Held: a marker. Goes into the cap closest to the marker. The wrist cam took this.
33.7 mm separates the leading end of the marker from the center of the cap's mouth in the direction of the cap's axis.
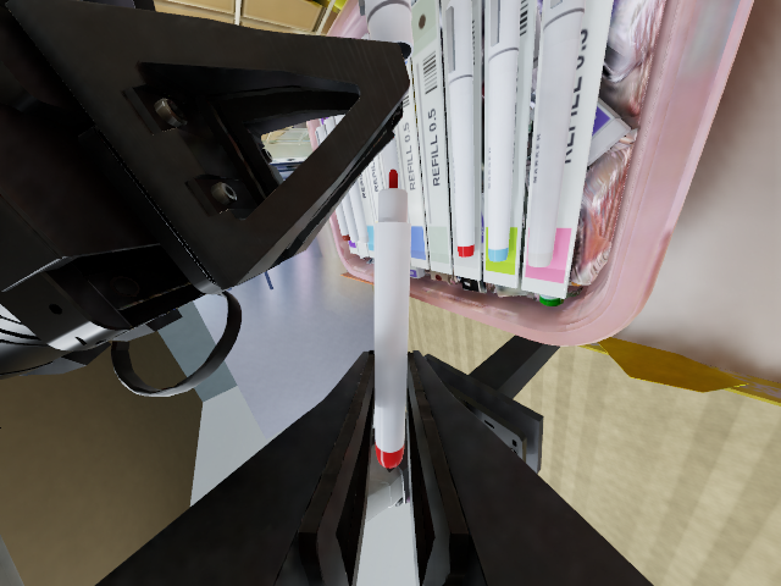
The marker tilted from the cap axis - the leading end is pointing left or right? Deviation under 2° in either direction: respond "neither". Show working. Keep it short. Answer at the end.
Leading end at (393, 168)
50 mm back along its center line: (391, 310)
If it were straight, that would be at (413, 303)
The difference has a component of 21.6 px left
At about 2.51 px/mm, that's 21.6 / 2.51 = 8.6 mm
Its back end leans asin(8.6 / 50) = 10° that way, so its leading end points right
So: Right
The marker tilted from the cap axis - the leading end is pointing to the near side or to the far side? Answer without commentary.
Far side
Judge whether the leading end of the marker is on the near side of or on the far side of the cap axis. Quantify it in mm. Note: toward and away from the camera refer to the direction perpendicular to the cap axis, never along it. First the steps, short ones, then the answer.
Leading end at (393, 168), cap at (393, 54)
Gap along the axis ≈ 33.7 mm
Pushed straight in, it lands at (373, 41)
Its miss has a component of 18.6 px to the near side
Scale that way ≈ 2.13 px/mm
Offset = 18.6 / 2.13 = 8.7 mm
So: Near side, 8.7 mm
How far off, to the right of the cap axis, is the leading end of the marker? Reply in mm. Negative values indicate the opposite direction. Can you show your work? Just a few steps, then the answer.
Leading end at (393, 168), cap at (393, 54)
Gap along the axis ≈ 33.7 mm
Pushed straight in, it lands at (373, 41)
Its miss has a component of 17.9 px left
Scale that way ≈ 3.3 px/mm
Offset = 17.9 / 3.3 = 5.4 mm
So: -5.4
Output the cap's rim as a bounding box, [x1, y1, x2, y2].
[376, 41, 411, 66]
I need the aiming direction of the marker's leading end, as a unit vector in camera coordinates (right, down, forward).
[0.01, -0.98, -0.19]
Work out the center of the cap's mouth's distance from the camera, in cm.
10.7 cm
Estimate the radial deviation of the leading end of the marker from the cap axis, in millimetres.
10.3 mm
